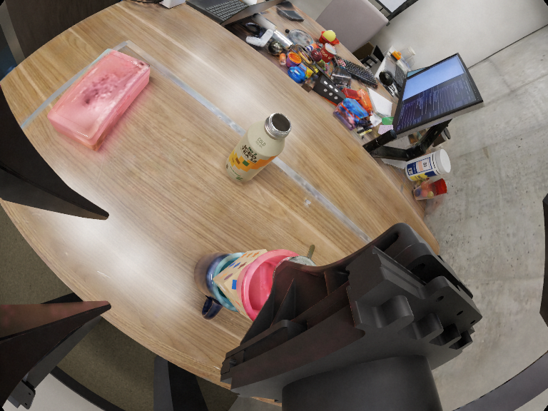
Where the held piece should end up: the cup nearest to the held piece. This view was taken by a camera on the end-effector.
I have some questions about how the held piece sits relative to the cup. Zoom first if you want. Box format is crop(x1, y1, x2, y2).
crop(180, 190, 340, 350)
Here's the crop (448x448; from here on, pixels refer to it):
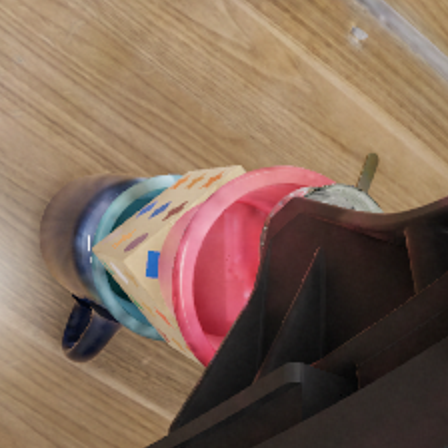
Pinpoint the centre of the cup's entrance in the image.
(288, 282)
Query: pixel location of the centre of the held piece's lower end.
(312, 247)
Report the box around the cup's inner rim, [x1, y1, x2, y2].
[193, 184, 371, 377]
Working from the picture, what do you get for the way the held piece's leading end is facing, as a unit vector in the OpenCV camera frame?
[-0.45, 0.22, 0.87]
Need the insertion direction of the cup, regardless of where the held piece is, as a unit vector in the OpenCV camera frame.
[-0.44, 0.22, 0.87]
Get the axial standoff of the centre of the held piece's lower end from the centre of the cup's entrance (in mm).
4.0
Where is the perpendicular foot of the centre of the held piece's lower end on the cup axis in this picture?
(294, 283)
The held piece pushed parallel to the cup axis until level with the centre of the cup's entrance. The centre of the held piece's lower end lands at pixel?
(305, 247)
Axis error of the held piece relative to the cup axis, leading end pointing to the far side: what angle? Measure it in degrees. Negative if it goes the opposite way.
0
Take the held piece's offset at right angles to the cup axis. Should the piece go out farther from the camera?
No
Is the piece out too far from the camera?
Yes
